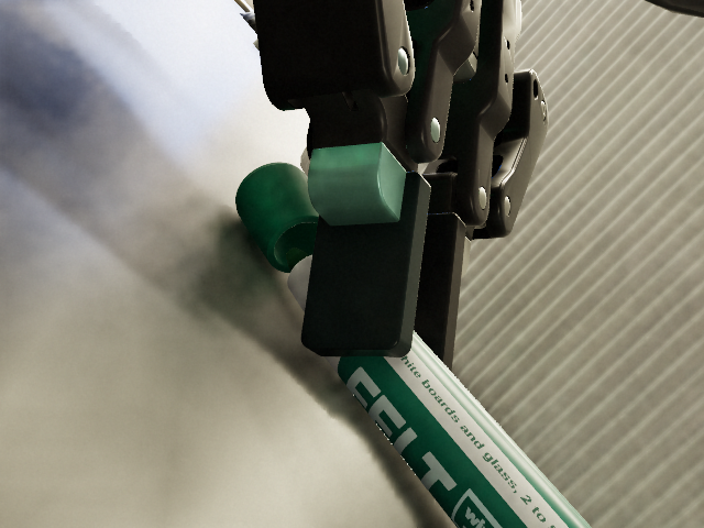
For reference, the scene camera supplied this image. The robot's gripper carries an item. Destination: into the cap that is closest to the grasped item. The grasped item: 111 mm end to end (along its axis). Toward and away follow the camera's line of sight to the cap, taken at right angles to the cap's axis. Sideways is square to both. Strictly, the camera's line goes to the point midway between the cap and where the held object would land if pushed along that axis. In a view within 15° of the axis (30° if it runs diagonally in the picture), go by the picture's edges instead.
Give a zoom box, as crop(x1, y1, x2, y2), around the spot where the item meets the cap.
crop(190, 180, 340, 330)
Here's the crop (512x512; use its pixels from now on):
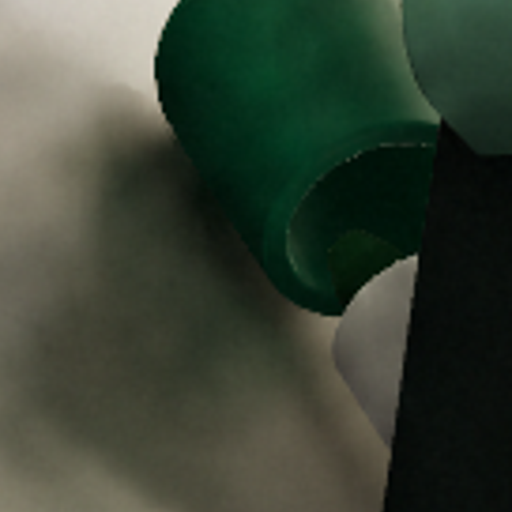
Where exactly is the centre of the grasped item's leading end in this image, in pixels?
(346, 247)
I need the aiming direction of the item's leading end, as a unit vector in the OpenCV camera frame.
[-0.55, -0.62, 0.55]
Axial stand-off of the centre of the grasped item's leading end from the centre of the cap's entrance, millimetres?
3 mm
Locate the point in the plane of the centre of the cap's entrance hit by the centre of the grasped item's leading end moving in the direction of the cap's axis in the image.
(328, 218)
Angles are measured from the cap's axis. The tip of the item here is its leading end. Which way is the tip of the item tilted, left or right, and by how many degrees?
Left, 6.3 degrees
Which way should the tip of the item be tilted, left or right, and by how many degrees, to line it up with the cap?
Right, 6.3 degrees
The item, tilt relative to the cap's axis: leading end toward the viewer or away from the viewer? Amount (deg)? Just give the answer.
Toward, 12.4°
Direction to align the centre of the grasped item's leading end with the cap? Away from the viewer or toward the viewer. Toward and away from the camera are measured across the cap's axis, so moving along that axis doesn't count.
Away
